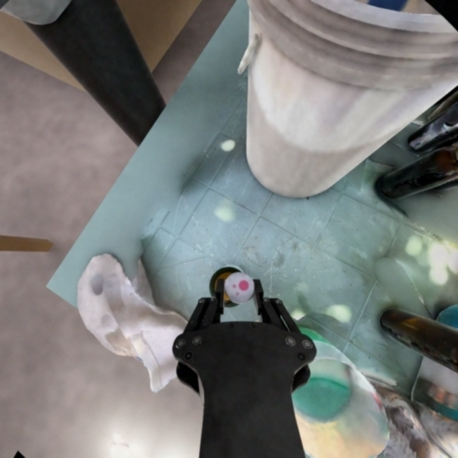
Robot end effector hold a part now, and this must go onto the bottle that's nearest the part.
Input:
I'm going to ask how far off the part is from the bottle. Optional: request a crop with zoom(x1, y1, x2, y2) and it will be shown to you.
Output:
zoom(180, 250, 280, 350)
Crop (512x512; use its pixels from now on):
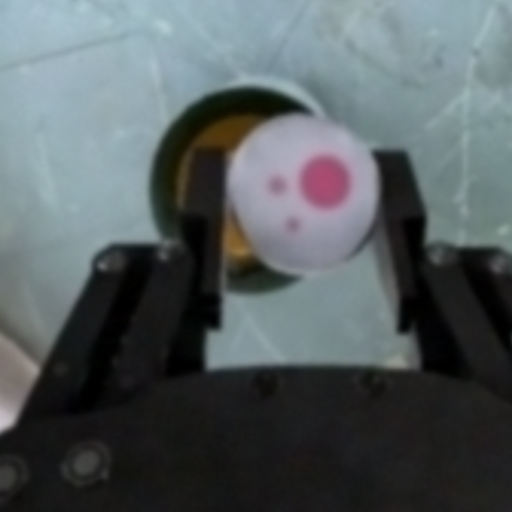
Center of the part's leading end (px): (298,187)
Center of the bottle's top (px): (238,221)
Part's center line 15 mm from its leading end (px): (303,192)
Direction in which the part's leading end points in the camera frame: [-0.01, 0.27, 0.96]
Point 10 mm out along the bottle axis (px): (234,232)
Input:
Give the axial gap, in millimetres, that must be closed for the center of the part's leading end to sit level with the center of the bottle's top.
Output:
Hard to tell when looking along the axis: probably 0 to 16 mm. A look from the side would settle it.
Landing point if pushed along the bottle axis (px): (298,184)
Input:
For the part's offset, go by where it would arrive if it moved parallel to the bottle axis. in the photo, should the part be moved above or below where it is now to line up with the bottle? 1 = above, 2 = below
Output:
2
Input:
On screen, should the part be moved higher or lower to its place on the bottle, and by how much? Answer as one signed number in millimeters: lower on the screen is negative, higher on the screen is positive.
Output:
-7 mm
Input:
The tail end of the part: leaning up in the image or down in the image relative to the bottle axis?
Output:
Up
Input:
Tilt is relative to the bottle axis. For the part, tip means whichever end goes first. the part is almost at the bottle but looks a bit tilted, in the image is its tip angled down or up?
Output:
its tip is angled down.
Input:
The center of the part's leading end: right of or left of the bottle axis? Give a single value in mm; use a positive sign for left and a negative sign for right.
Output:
-13
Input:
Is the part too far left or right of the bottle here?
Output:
right
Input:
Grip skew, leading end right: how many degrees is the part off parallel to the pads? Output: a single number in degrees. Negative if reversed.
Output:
0.1
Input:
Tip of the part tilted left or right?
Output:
Left
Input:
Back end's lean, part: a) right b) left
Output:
a
